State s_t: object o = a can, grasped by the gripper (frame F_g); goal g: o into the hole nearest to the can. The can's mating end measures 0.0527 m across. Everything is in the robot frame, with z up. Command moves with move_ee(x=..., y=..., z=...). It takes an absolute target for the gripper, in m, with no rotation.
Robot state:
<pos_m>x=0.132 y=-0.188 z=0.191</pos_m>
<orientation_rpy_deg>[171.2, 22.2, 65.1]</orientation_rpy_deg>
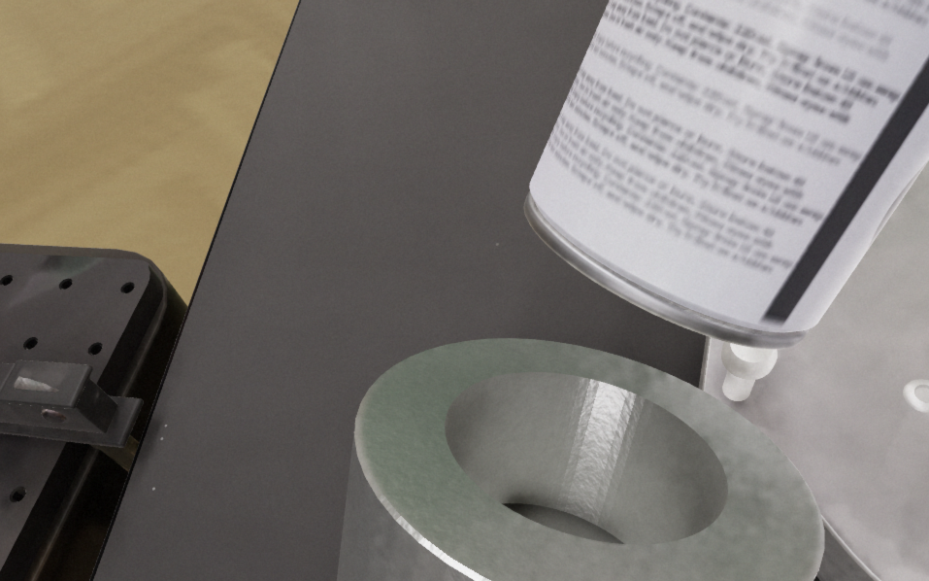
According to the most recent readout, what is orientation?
[171.2, 22.2, 65.1]
